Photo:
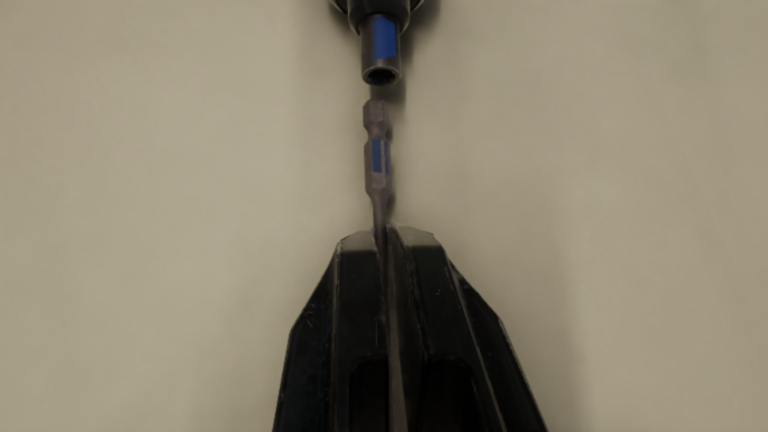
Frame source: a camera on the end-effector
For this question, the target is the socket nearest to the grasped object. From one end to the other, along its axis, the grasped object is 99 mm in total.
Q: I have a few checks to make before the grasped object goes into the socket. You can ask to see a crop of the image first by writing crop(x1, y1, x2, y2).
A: crop(300, 60, 470, 230)
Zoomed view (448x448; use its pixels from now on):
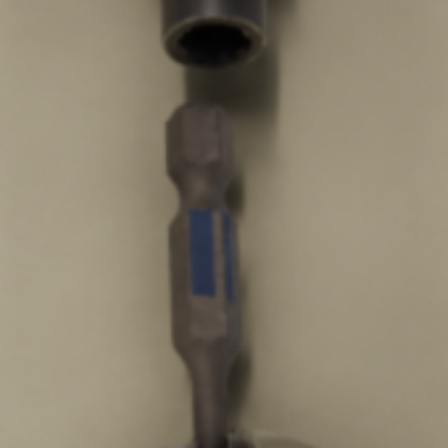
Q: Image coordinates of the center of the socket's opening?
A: (214, 44)
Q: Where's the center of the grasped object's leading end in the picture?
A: (198, 114)
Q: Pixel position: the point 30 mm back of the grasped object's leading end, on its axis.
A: (209, 389)
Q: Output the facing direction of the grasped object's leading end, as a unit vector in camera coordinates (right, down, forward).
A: [-0.04, -0.97, 0.25]
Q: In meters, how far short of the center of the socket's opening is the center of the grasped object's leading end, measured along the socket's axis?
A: 0.0030 m
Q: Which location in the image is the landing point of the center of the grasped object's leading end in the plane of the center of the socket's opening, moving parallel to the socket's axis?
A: (197, 87)
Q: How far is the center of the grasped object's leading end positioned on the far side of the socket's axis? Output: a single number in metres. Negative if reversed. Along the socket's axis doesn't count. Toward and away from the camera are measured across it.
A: +0.0085
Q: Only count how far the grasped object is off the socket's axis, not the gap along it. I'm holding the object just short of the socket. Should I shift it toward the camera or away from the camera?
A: I should shift it toward the camera.
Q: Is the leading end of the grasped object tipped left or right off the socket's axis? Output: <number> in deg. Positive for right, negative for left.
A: -0.3
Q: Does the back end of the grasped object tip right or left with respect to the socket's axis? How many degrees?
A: right, 0.3 deg
